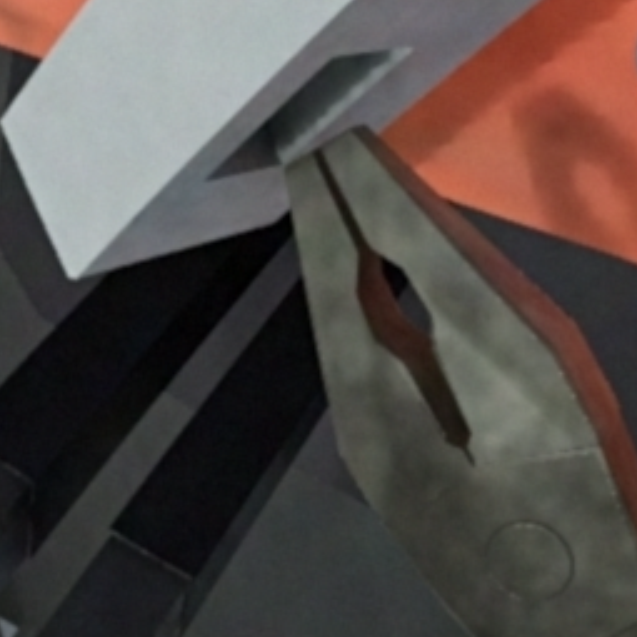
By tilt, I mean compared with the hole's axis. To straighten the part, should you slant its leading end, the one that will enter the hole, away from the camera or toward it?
away
